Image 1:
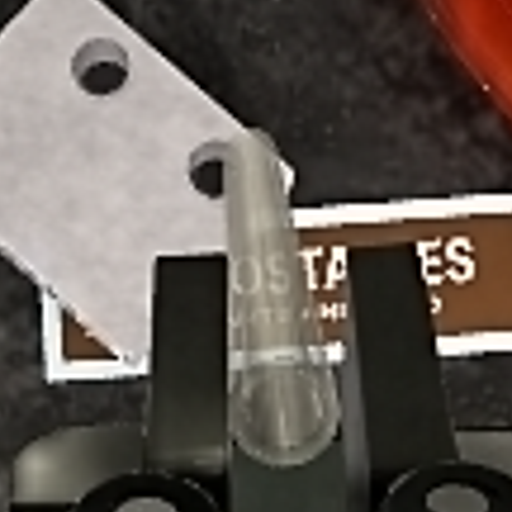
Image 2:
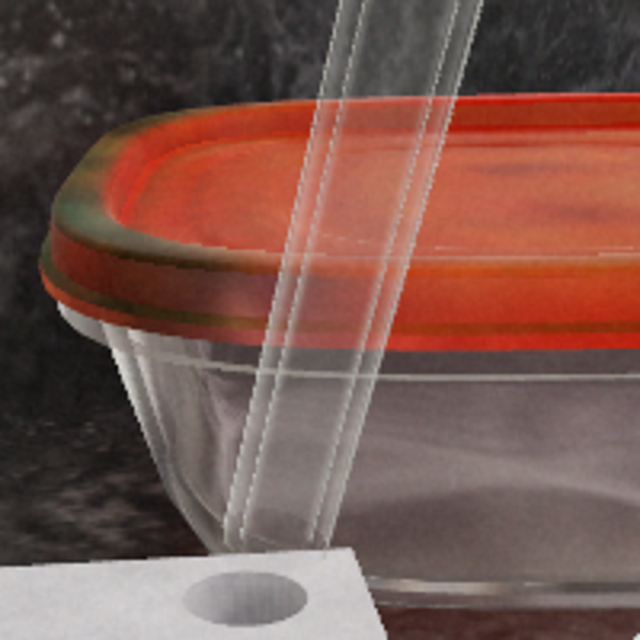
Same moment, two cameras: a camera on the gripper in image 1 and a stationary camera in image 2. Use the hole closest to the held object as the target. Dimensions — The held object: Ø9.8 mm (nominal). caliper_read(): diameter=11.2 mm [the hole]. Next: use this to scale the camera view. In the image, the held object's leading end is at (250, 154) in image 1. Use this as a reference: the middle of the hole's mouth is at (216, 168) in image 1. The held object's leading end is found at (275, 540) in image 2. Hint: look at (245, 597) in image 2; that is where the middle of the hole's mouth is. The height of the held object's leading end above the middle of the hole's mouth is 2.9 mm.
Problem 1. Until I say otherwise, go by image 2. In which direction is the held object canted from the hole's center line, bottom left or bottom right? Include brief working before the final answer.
Bottom at (275, 540)
30 mm back along its center line: (351, 238)
If it were straight, that would be at (272, 208)
The difference has a component of 75.7 px right
At about 12.37 px/mm, that's 75.7 / 12.37 = 6.1 mm
Its upper end leans asin(6.1 / 30) = 12° that way, so its bottom points left
=> Left
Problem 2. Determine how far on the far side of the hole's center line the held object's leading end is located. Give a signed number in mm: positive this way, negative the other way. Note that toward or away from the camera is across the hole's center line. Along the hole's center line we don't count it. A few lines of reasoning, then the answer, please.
Bottom at (275, 540), hole at (245, 597)
Gap along the axis ≈ 2.9 mm
Pushed straight in, it lands at (275, 568)
Its miss has a component of 29.1 px to the far side
Scale that way ≈ 4.75 px/mm
Offset = 29.1 / 4.75 = 6.1 mm
=> +6.1
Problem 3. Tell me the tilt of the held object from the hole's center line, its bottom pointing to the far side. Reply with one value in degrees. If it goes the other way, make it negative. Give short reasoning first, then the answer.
If it were straight, the held object would be seen about 66° from end-on
It's seen about 55° from end-on
Its upper end leans 66 - 55 = 11° to the near side, so its bottom points to the far side
=> +11
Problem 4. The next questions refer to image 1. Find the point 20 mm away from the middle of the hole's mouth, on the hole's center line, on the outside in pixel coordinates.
(217, 149)
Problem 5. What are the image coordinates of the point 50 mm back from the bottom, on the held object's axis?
(254, 187)
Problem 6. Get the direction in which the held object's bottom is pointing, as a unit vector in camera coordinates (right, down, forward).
[0.08, -0.20, 0.98]
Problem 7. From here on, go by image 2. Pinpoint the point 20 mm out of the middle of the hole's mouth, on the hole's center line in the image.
(241, 381)
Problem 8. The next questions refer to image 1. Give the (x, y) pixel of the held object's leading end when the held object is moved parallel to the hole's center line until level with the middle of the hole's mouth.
(250, 157)
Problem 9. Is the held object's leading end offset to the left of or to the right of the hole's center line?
Right
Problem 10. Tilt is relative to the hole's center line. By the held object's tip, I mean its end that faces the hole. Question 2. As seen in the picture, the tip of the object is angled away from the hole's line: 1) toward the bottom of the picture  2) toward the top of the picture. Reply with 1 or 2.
2
